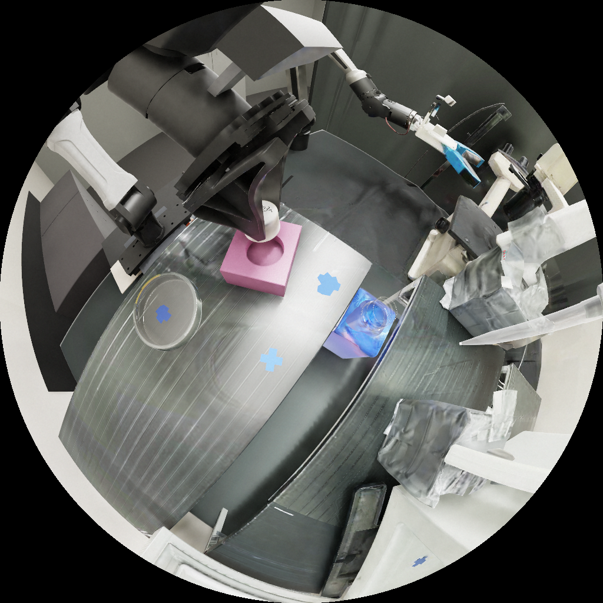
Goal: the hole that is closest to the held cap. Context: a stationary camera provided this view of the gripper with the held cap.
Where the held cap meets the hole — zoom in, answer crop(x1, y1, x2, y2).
crop(180, 190, 310, 320)
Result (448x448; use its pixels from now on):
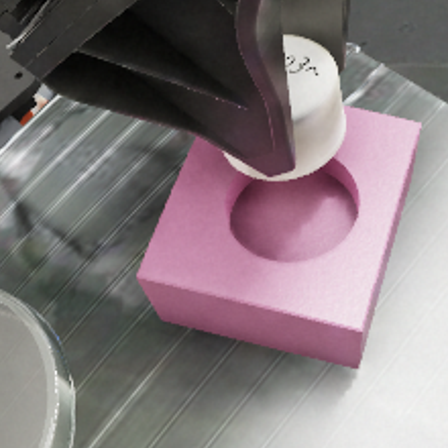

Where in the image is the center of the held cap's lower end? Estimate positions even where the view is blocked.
(283, 130)

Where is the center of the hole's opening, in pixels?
(291, 201)

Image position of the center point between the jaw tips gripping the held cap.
(310, 117)

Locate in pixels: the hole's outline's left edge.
(224, 210)

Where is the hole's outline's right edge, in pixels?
(359, 194)

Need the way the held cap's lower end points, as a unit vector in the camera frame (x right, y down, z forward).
[-0.03, 0.31, 0.95]

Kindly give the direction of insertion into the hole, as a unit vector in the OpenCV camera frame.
[-0.11, 0.29, 0.95]

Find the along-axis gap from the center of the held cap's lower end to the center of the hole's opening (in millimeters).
6.8 mm

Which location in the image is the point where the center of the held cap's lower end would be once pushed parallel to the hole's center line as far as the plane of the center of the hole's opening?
(284, 142)

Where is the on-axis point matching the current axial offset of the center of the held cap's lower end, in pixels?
(290, 190)

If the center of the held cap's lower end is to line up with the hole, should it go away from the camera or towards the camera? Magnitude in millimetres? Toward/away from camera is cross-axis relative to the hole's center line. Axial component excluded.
Towards, 23.6 mm

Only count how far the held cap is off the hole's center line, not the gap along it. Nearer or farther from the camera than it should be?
farther

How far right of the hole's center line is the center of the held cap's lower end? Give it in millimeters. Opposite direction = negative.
-0.6

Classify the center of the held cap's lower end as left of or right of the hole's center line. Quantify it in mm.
Left, 0.6 mm
